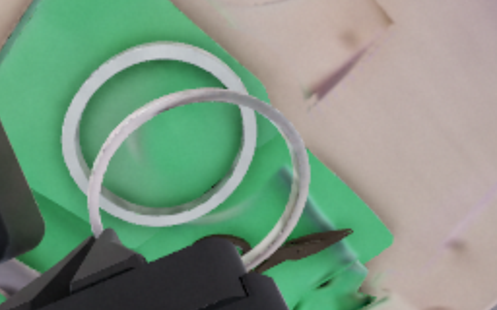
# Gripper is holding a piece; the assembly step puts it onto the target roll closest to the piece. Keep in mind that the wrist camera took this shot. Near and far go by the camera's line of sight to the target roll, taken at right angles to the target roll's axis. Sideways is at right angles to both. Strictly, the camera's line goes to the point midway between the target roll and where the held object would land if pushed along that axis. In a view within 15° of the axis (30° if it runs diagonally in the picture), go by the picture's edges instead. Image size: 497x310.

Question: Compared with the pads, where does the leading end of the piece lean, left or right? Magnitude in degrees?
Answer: 1.7 degrees left

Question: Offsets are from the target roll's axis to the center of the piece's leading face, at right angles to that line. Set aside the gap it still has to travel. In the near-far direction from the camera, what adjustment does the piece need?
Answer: Move it nearer the camera.

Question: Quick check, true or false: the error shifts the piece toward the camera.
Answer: False

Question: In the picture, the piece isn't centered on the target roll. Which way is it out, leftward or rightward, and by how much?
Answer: Rightward, 5 mm

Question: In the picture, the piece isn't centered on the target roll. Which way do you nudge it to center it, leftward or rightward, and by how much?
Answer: Leftward, 5 mm

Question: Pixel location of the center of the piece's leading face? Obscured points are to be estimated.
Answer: (195, 195)

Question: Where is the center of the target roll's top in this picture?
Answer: (160, 143)

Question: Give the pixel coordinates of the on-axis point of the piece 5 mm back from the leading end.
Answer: (198, 201)

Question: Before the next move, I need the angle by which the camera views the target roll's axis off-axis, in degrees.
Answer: 22.6

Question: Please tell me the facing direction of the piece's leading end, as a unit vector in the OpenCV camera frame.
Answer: [-0.05, -0.42, 0.90]

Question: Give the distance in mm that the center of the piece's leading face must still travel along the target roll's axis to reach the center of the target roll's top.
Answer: 39 mm

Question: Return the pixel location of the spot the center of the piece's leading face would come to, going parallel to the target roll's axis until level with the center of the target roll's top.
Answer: (177, 156)

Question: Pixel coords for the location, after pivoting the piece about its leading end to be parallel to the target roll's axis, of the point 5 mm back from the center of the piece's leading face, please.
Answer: (198, 201)

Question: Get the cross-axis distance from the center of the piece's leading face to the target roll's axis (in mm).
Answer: 11
